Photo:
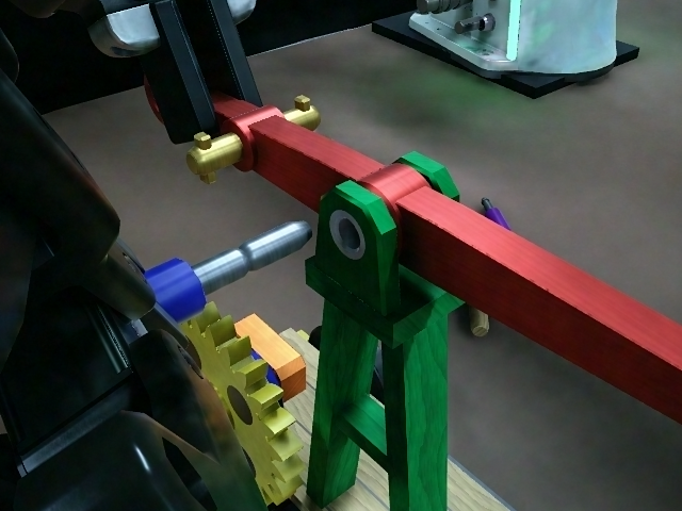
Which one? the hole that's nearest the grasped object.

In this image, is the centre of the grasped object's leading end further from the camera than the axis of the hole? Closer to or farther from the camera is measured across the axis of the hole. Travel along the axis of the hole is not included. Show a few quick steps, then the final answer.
Leading end at (306, 229), hole at (347, 234)
Gap along the axis ≈ 3.0 mm
Pushed straight in, it lands at (316, 225)
Its miss has a component of 23.7 px further from the camera
Scale that way ≈ 2.31 px/mm
Offset = 23.7 / 2.31 = 10.3 mm
Final answer: yes

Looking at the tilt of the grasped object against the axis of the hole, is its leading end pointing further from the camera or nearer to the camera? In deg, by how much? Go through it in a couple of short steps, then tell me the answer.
Leading end at (306, 229)
30 mm back along its center line: (196, 282)
If it were straight, that would be at (195, 283)
The difference has a component of 0.5 px nearer to the camera
At about 1.69 px/mm, that's 0.5 / 1.69 = 0.3 mm
Its back end leans asin(0.3 / 30) = 1° that way, so its leading end points further from the camera
Final answer: 1° further

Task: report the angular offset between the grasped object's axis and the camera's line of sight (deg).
59

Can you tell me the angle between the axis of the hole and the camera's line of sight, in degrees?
57

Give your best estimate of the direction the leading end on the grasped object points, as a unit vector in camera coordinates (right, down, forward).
[0.75, -0.39, 0.54]

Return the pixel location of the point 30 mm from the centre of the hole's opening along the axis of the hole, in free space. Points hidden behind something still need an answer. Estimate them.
(236, 291)
